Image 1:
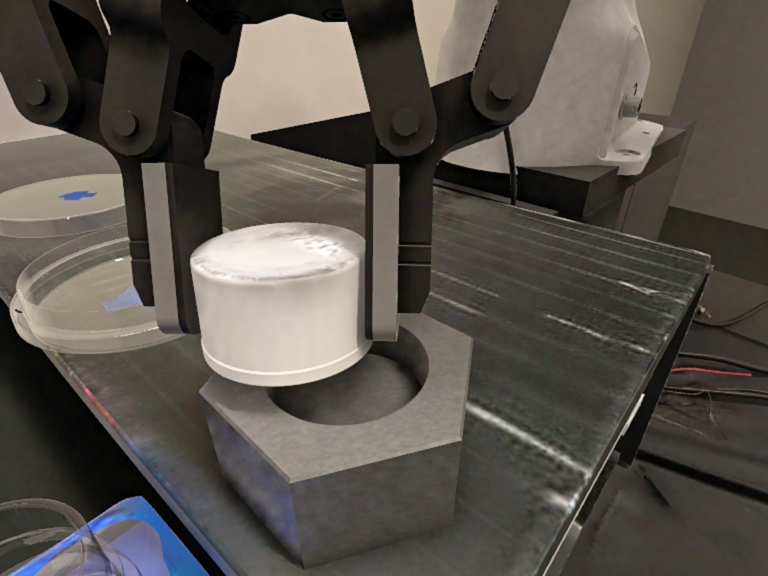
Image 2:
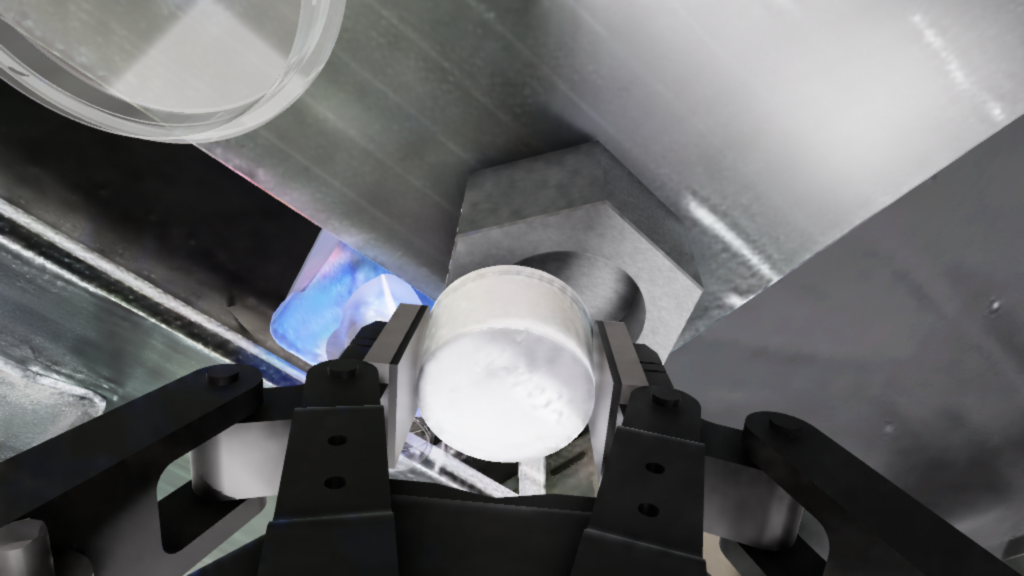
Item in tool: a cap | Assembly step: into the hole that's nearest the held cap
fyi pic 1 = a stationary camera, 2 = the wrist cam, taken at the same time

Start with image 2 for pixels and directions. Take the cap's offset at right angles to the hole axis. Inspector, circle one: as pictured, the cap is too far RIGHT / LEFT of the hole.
Left
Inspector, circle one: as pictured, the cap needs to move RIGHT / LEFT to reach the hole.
Right
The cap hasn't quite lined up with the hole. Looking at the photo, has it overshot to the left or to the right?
It has overshot to the left.
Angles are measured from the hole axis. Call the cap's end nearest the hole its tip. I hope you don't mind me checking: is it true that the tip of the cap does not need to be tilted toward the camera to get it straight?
No
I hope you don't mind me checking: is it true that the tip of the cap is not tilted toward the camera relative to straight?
Yes
